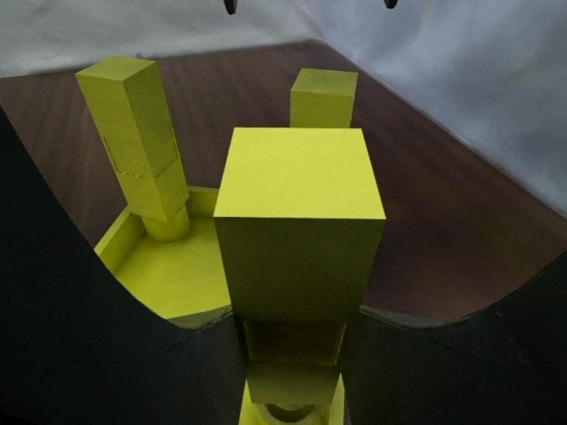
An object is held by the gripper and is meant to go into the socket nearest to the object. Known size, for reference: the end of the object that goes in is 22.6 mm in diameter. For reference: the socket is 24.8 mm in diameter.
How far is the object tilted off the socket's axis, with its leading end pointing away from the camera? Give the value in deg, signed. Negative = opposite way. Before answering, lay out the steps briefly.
If it were straight, the object would be seen about 20° from end-on
It's seen about 19° from end-on
Its rear end leans 20 - 19 = 1° closer to the camera, so its leading end points farther from the camera
Answer: 1

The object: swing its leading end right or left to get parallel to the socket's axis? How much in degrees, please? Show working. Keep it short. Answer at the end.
Leading end at [290, 386]
50 mm back along its center line: [292, 335]
If it were straight, that would be at [293, 332]
The difference has a component of 0.3 px left
At about 2.81 px/mm, that's 0.3 / 2.81 = 0.1 mm
Its rear end leans asin(0.1 / 50) = 0° that way
Answer: 0°

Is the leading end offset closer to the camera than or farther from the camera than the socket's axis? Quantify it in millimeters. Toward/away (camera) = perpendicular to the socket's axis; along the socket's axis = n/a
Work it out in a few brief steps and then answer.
Leading end at [290, 386], socket at [289, 392]
Gap along the axis ≈ 2.6 mm
Pushed straight in, it lands at [290, 388]
Its miss has a component of 4.0 px farther from the camera
Scale that way ≈ 2.3 px/mm
Offset = 4.0 / 2.3 = 1.7 mm
Answer: Farther, 1.7 mm

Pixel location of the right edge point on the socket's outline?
[316, 393]

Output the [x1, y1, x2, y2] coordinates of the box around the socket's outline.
[262, 364, 316, 423]

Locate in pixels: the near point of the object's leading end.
[290, 411]

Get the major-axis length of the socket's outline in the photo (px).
58 px

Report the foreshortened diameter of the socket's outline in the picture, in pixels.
53 px

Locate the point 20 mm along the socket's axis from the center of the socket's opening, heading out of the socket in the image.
[289, 374]

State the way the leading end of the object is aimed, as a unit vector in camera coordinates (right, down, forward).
[0.00, 0.72, 0.70]
